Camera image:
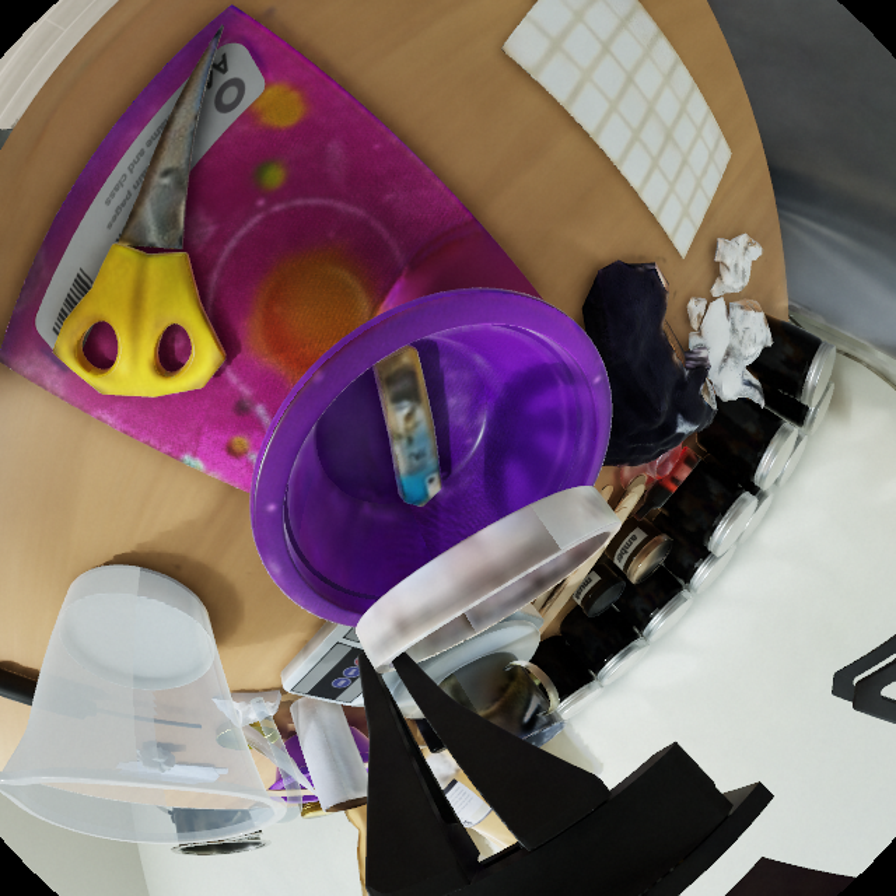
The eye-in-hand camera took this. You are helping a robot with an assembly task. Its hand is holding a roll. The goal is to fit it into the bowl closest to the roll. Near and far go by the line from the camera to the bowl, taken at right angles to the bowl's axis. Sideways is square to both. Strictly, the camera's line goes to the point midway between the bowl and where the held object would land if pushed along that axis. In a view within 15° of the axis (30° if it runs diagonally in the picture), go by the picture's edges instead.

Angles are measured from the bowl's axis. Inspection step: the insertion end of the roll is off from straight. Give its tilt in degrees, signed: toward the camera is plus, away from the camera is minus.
20.3°

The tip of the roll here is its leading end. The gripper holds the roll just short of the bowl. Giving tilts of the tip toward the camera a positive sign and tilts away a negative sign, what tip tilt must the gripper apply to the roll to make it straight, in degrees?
-20.3°

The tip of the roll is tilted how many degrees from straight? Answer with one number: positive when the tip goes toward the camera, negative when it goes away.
+20.3°

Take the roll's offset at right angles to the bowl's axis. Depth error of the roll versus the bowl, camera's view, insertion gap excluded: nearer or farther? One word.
farther

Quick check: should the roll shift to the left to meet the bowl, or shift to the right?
It should shift to the right.
